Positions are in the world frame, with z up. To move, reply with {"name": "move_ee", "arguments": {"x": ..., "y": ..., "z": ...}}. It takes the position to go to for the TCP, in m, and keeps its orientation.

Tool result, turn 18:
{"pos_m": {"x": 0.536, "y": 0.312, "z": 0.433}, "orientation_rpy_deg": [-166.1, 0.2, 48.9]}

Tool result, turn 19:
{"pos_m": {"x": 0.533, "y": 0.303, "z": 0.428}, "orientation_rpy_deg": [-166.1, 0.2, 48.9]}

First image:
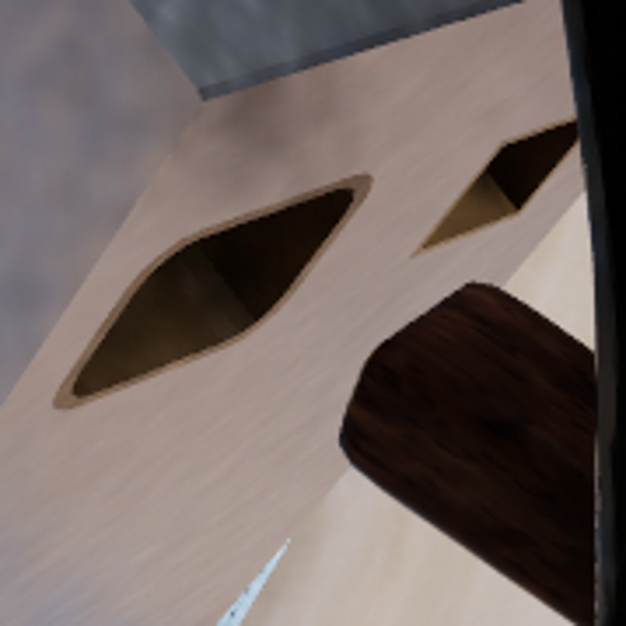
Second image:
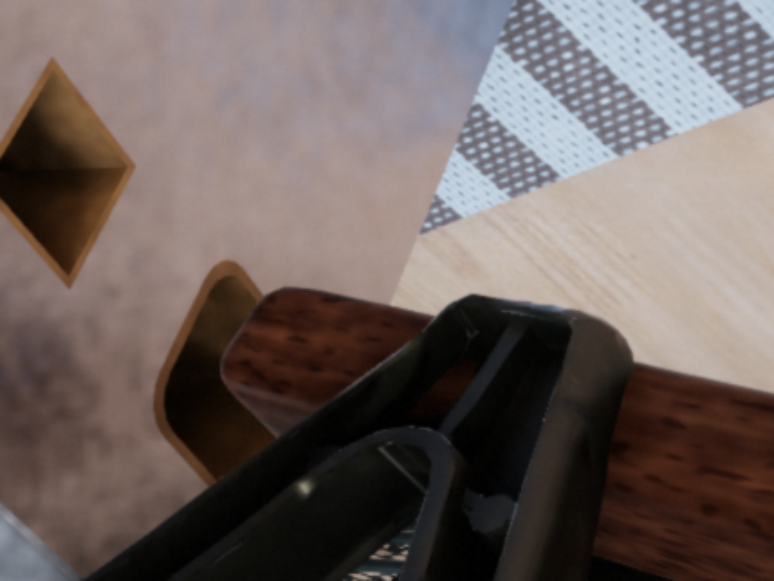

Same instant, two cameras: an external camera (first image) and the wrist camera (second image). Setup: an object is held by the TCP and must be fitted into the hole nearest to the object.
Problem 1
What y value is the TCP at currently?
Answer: 0.303 m
